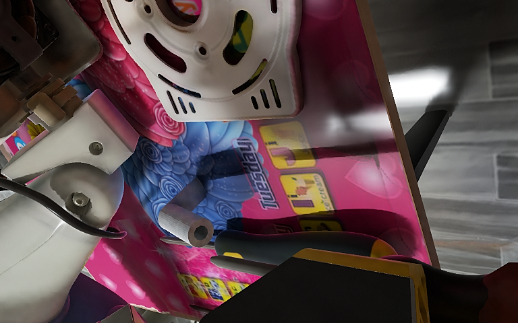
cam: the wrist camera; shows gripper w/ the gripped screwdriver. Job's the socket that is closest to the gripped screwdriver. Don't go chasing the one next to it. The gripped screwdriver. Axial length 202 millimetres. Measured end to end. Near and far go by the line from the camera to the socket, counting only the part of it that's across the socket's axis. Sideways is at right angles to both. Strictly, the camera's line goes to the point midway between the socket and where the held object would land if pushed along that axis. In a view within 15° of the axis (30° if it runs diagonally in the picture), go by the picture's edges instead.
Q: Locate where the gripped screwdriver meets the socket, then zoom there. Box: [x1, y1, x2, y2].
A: [150, 200, 250, 300]
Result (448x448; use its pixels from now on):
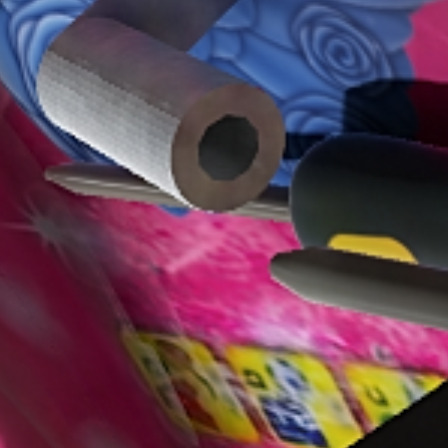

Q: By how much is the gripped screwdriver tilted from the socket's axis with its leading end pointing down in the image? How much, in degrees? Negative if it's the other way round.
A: 13

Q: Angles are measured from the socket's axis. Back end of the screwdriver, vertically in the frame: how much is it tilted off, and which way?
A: 13°, up

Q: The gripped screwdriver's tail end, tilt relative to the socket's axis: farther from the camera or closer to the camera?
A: Farther

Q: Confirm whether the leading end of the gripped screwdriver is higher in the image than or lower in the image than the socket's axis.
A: Lower
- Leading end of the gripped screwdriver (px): (278, 266)
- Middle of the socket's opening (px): (228, 148)
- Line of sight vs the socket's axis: 34°
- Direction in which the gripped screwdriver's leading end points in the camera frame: [-0.77, 0.01, 0.63]
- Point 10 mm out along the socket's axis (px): (270, 170)

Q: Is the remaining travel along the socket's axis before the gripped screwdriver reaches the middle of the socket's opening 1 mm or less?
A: No
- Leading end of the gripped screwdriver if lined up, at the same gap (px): (308, 190)
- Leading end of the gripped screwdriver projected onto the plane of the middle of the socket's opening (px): (200, 218)
